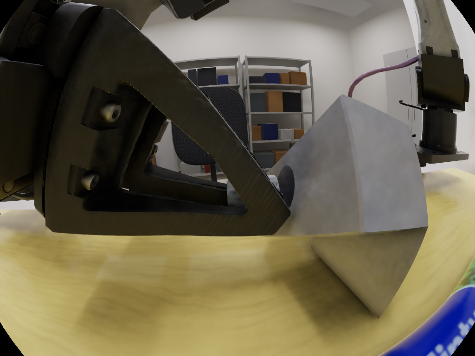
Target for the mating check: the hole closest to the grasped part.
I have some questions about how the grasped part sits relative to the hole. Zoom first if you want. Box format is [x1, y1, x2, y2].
[210, 150, 330, 270]
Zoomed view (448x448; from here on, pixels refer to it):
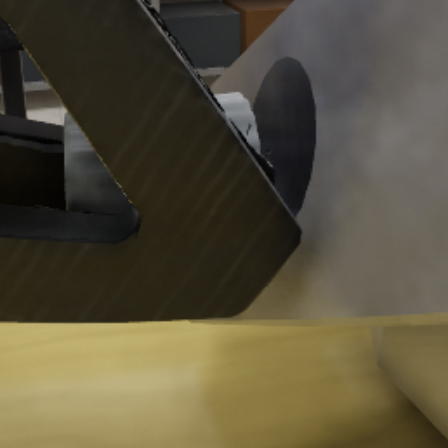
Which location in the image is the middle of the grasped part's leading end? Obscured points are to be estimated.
[245, 173]
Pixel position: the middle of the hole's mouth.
[276, 147]
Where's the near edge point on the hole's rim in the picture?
[315, 149]
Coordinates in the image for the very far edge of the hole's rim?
[245, 146]
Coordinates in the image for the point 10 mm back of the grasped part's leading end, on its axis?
[153, 177]
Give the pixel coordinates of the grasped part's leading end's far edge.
[229, 169]
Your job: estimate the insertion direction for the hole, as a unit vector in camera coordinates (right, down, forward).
[0.98, 0.11, 0.14]
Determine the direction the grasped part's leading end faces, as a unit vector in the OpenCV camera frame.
[1.00, -0.04, 0.03]
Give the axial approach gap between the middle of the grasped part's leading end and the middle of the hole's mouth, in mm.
4.3
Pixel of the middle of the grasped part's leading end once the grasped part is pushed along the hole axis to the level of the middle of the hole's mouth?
[281, 176]
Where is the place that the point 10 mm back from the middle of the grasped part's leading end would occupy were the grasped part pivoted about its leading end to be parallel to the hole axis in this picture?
[155, 164]
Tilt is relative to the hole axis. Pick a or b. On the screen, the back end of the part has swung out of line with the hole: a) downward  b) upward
a
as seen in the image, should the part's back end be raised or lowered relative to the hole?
it should be raised.
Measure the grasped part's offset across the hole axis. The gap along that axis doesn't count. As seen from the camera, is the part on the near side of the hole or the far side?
near
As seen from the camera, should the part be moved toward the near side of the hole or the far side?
far
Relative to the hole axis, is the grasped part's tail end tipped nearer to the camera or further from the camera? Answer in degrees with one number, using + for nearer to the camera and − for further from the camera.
-7
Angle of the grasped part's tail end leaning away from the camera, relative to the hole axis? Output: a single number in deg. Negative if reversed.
7
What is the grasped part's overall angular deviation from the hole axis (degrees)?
11
